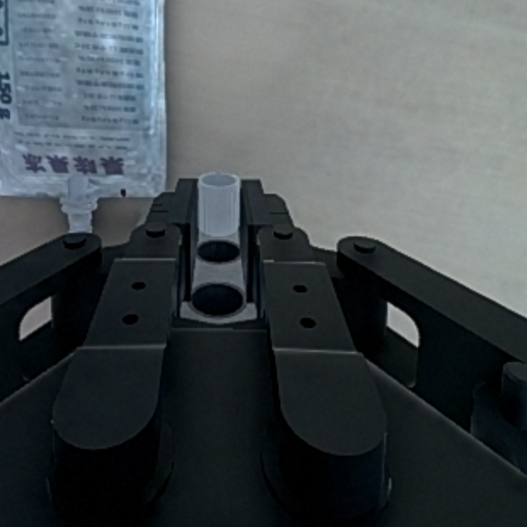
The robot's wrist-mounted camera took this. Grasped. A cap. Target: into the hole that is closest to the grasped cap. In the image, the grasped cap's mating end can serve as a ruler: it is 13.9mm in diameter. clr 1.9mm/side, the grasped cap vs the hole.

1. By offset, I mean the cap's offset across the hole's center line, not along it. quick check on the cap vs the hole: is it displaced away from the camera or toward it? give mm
away from the camera, 3.7 mm
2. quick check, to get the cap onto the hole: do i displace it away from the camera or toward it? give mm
toward the camera, 3.7 mm
